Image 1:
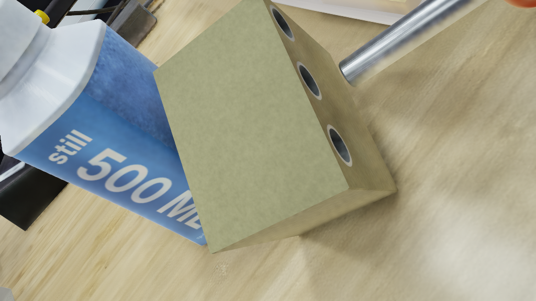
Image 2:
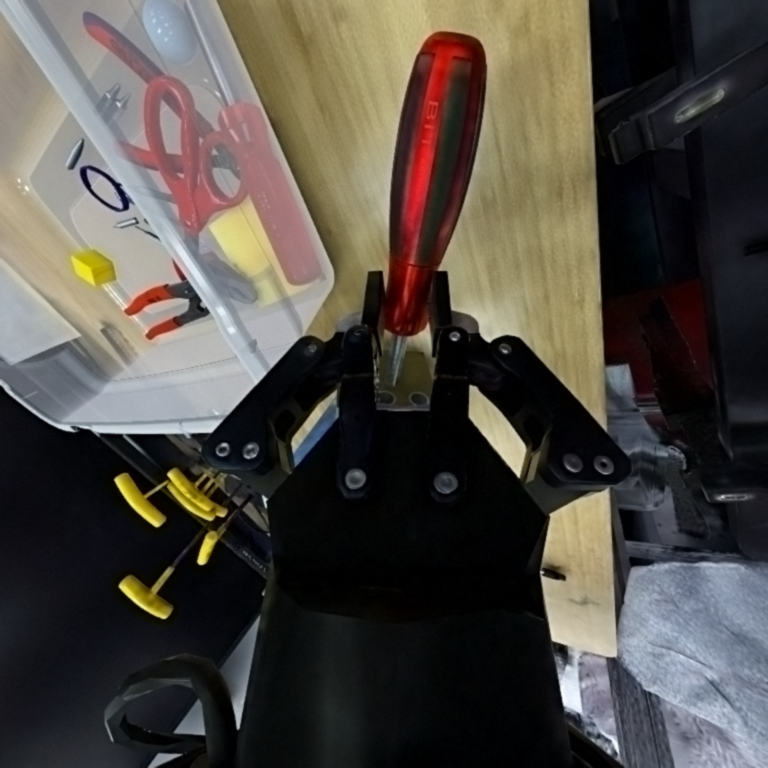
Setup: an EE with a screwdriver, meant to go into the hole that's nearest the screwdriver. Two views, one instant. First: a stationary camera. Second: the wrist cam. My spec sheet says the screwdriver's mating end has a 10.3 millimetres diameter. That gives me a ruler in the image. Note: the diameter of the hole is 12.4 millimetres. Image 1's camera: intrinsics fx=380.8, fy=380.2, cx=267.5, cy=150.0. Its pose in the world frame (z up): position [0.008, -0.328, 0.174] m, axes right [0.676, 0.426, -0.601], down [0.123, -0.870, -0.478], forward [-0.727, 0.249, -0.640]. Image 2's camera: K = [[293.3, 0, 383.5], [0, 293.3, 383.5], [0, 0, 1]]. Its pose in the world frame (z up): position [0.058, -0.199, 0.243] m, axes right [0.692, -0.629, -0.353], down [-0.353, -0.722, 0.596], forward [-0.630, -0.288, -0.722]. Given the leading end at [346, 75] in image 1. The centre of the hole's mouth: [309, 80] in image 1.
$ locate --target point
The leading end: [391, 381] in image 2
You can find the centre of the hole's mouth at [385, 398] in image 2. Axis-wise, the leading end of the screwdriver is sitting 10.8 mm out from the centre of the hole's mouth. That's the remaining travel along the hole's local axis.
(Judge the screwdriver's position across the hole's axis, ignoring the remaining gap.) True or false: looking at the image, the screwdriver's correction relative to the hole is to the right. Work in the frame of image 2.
False
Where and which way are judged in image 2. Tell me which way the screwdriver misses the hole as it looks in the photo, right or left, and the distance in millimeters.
Right, 1.6 millimeters
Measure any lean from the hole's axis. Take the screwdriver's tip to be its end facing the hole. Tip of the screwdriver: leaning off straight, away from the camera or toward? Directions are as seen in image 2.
Away
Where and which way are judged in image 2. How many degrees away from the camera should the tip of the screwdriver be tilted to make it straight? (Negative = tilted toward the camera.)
-4°
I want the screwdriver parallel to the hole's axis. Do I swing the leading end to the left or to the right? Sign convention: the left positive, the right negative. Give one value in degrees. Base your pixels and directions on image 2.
+1
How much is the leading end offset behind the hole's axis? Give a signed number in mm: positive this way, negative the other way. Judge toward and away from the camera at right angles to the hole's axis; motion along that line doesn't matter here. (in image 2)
+6.5
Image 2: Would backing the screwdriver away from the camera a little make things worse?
Yes
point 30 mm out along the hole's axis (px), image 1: [390, 29]
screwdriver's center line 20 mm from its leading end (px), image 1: [399, 39]
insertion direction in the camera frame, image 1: [-0.79, 0.46, 0.40]
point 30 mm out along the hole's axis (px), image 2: [391, 366]
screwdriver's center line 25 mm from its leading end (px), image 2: [396, 355]
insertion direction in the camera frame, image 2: [-0.13, 0.73, 0.67]
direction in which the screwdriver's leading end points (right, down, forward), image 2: [-0.11, 0.68, 0.72]
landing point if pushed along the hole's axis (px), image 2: [389, 392]
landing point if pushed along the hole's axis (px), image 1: [319, 92]
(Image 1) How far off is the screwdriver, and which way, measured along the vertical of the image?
5.3 mm toward the bottom
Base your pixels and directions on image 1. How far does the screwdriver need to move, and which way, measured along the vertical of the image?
5.3 mm toward the top
